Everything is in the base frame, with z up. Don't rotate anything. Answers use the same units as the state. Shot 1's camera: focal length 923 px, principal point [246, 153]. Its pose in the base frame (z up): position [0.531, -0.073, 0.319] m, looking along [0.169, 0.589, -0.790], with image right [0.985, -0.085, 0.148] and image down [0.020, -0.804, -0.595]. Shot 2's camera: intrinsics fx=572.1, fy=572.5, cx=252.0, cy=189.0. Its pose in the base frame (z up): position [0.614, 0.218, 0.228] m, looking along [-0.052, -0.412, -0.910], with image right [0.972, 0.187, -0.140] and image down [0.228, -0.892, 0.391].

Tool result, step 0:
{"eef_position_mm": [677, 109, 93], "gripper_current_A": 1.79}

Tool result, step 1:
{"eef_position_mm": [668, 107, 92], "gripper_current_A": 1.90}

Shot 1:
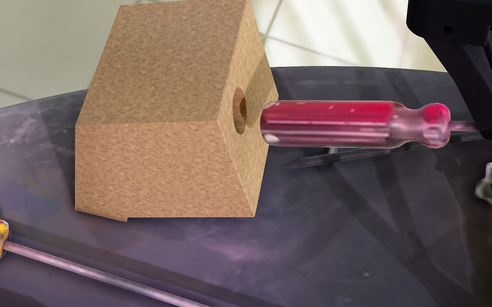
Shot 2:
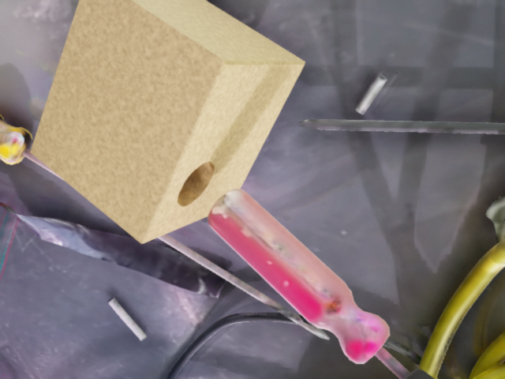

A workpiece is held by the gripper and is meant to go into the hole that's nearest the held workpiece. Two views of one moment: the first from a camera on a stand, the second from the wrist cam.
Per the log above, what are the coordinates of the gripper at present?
[668, 107, 92]
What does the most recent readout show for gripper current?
1.90 A
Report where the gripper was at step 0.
[677, 109, 93]
